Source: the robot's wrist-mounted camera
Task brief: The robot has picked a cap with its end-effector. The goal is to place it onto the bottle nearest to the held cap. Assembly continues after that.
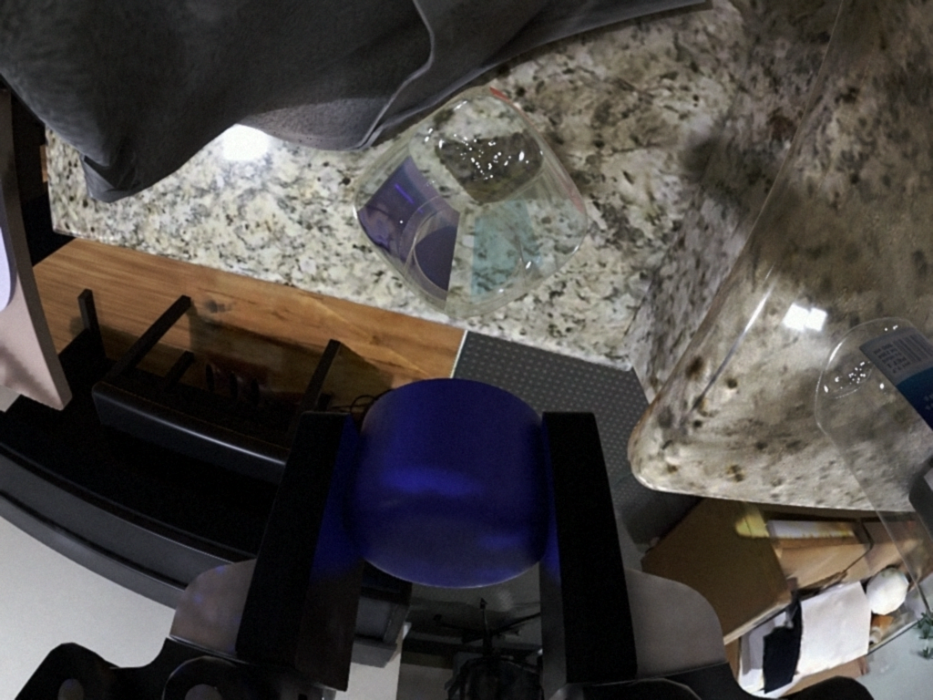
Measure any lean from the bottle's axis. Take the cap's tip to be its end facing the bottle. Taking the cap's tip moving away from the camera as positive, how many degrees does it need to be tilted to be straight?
2.2°

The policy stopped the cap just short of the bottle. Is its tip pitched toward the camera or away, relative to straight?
Its tip is pitched toward the camera.

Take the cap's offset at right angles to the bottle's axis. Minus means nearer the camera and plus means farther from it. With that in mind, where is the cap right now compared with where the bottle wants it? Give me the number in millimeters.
+14.3 mm

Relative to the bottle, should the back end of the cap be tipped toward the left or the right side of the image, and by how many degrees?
Toward the right side, 1.6 degrees
